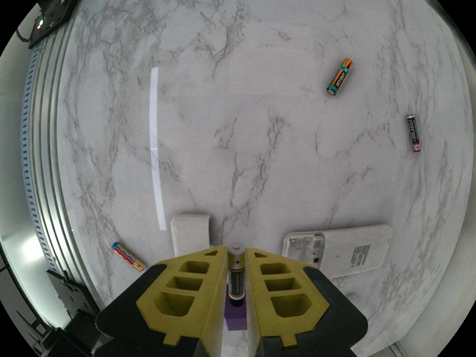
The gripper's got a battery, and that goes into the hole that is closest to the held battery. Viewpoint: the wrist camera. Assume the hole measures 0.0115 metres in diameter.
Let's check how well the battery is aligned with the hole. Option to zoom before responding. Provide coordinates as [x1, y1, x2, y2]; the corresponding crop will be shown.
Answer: [190, 230, 290, 330]
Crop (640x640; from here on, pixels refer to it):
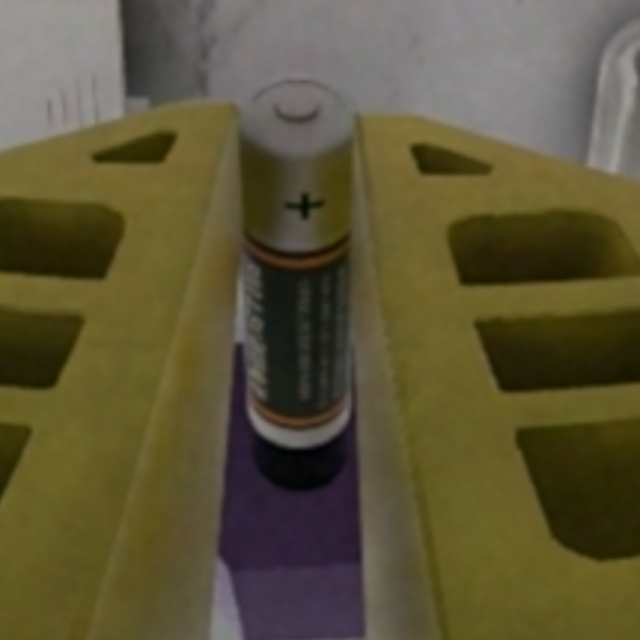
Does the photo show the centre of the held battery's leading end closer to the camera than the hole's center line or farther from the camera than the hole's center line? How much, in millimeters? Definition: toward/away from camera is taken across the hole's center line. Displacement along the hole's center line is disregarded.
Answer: Closer, 3.4 mm
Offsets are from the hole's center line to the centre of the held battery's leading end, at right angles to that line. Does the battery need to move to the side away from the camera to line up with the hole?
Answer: Yes
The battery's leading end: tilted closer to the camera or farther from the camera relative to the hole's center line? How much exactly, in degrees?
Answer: Closer, 11°
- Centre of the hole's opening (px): x=300, y=448
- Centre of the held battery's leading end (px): x=299, y=410
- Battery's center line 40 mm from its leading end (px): x=297, y=142
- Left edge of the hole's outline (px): x=251, y=448
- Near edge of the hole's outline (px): x=300, y=491
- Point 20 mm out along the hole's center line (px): x=300, y=385
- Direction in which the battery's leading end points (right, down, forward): [0.00, 0.93, 0.36]
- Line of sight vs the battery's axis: 33°
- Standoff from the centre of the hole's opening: 21.1 mm
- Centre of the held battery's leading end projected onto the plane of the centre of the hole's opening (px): x=299, y=474
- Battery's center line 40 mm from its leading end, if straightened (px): x=298, y=215
